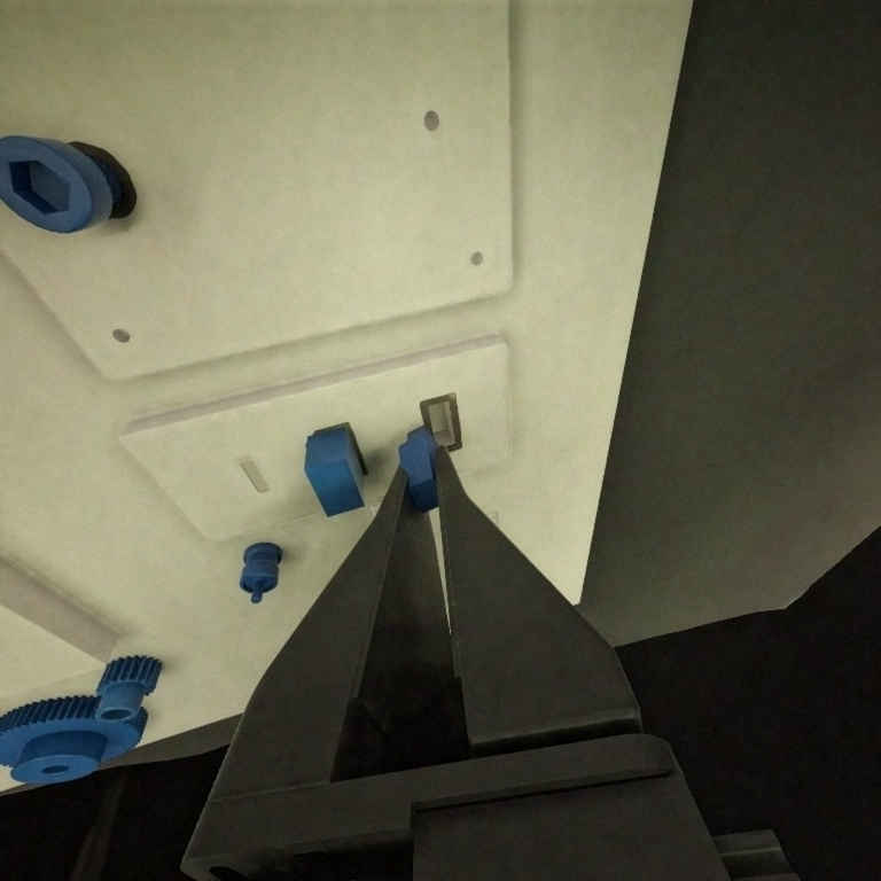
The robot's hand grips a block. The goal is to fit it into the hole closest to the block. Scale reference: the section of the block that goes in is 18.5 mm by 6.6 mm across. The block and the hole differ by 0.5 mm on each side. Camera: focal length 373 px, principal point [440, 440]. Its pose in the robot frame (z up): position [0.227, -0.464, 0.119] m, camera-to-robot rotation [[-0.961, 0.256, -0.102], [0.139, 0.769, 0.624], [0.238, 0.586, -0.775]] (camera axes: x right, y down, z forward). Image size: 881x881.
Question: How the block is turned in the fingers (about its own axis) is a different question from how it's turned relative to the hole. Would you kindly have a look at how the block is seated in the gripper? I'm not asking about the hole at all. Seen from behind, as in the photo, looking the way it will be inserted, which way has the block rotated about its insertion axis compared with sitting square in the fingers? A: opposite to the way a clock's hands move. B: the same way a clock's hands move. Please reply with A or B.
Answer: A

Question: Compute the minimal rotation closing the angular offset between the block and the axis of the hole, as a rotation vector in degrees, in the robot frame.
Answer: [-10, -13, 0]

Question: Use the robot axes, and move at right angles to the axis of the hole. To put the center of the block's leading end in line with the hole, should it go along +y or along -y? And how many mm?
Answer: -y, 4.1 mm

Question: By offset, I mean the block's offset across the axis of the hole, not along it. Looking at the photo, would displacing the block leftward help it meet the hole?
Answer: No

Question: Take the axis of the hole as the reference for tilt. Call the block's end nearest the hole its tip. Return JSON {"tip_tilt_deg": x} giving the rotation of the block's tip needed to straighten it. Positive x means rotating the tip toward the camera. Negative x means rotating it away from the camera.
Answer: {"tip_tilt_deg": 12}

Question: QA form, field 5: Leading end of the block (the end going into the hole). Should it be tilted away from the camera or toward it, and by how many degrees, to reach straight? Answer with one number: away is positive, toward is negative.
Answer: -12°

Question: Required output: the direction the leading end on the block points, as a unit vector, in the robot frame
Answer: [-0.22, 0.17, -0.96]

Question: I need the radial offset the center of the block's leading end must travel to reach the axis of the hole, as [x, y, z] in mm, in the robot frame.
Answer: [-6.3, -4.1, 0.0]

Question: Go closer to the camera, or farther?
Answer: Closer.

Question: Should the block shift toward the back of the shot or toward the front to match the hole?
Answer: Toward the front

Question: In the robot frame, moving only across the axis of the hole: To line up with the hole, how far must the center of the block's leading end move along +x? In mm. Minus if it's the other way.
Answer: -6.3

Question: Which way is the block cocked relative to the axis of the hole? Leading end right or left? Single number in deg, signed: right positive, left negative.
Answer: 11

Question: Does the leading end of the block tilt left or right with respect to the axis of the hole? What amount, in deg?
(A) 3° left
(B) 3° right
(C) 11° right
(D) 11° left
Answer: C

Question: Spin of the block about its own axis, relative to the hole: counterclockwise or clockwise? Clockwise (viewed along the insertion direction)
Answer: Counterclockwise

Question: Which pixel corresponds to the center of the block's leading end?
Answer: [430, 449]

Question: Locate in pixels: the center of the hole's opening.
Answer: [442, 426]

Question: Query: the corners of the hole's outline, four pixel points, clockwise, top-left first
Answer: [427, 406], [449, 400], [456, 445], [436, 450]

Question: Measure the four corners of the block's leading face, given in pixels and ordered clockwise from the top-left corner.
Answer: [407, 432], [424, 424], [451, 465], [435, 473]

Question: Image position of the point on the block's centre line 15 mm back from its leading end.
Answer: [428, 474]

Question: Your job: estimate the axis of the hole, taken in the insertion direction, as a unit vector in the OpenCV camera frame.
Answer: [-0.24, -0.59, 0.77]

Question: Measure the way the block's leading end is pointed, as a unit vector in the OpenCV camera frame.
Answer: [0.01, -0.49, 0.87]

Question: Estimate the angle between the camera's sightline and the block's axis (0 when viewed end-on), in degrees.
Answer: 31°

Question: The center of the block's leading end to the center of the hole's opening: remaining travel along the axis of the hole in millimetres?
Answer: 5.3 mm

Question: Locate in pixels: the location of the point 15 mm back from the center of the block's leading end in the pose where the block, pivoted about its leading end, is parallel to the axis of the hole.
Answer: [440, 478]

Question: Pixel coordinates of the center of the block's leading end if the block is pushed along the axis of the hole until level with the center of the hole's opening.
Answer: [426, 440]
